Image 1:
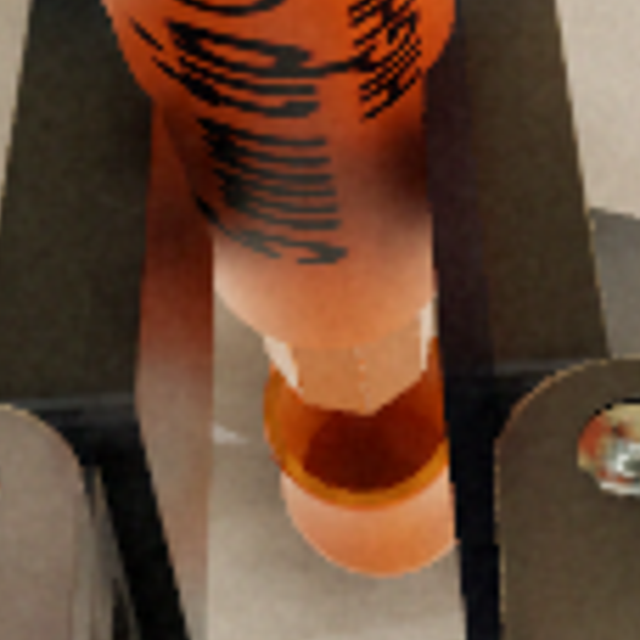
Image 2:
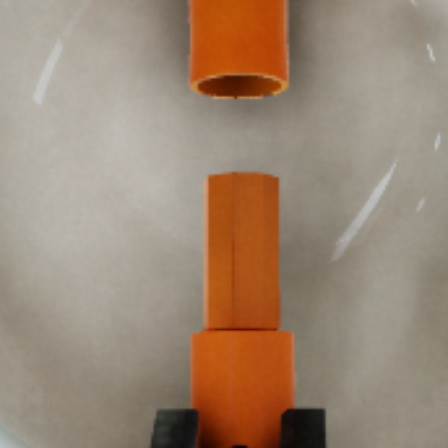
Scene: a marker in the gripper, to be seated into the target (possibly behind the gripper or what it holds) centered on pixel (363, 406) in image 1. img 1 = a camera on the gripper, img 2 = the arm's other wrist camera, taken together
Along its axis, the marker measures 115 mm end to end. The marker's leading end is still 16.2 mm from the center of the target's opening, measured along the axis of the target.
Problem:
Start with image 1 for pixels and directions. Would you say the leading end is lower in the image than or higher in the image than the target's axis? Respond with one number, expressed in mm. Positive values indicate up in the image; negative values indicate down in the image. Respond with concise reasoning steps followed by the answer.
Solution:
Leading end at (350, 333), target at (363, 406)
Gap along the axis ≈ 16.2 mm
Pushed straight in, it lands at (361, 384)
Its miss has a component of 21.6 px up in the image
Scale that way ≈ 11.38 px/mm
Offset = 21.6 / 11.38 = 1.9 mm
Answer: +1.9
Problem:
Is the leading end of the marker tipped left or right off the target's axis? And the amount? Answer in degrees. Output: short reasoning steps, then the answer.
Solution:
Leading end at (350, 333)
50 mm back along its center line: (305, 98)
If it were straight, that would be at (299, 99)
The difference has a component of 6.1 px right
At about 16.89 px/mm, that's 6.1 / 16.89 = 0.4 mm
Its back end leans asin(0.4 / 50) = 0° that way
Answer: 0 degrees
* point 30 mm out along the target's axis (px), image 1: (340, 306)
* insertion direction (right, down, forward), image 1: [0.08, 0.39, 0.92]
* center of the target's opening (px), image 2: (239, 86)
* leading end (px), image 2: (240, 179)
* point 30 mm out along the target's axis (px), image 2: (241, 256)
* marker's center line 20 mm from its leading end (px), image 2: (241, 293)
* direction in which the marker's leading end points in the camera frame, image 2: [0.00, -0.99, 0.13]
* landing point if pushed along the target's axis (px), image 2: (239, 89)
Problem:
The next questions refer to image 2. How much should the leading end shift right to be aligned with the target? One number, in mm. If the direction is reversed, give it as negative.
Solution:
-0.1
